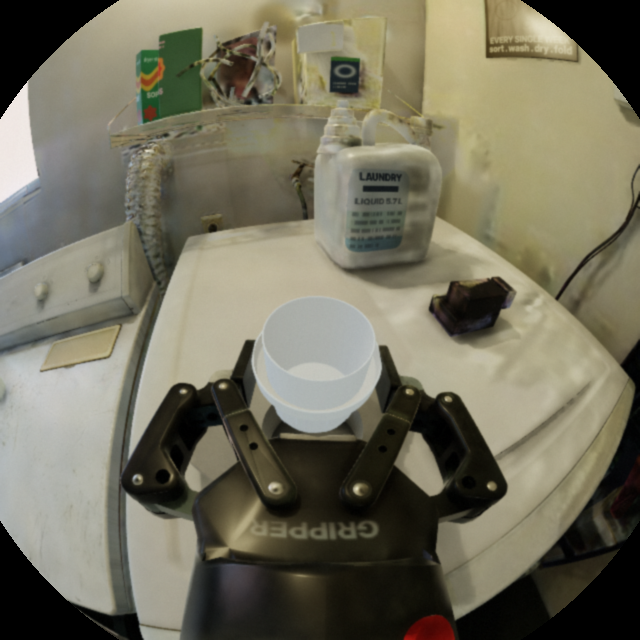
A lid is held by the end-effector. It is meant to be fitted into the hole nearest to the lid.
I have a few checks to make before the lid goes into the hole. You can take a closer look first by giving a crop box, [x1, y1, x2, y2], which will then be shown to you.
[190, 310, 450, 570]
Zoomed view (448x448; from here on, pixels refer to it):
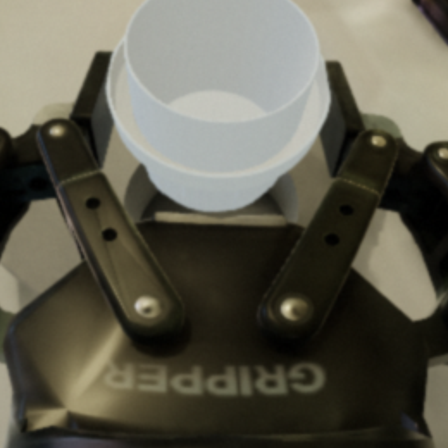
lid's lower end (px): [213, 146]
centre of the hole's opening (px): [210, 202]
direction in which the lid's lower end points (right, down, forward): [-0.06, 0.71, 0.70]
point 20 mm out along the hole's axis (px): [209, 176]
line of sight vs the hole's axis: 27°
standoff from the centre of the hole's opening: 4.8 mm
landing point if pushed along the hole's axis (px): [213, 153]
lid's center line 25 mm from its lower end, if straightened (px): [211, 108]
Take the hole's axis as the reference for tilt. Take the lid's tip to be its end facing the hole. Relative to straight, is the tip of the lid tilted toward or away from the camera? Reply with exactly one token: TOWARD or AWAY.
AWAY
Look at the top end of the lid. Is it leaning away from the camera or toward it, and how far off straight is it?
Toward the camera, 5 degrees
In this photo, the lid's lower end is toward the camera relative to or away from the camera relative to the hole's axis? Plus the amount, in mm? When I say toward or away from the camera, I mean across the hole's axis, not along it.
22.9 mm away
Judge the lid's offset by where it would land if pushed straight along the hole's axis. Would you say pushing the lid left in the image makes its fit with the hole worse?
No
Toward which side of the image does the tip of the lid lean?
Left
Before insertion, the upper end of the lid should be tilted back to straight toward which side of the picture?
Left
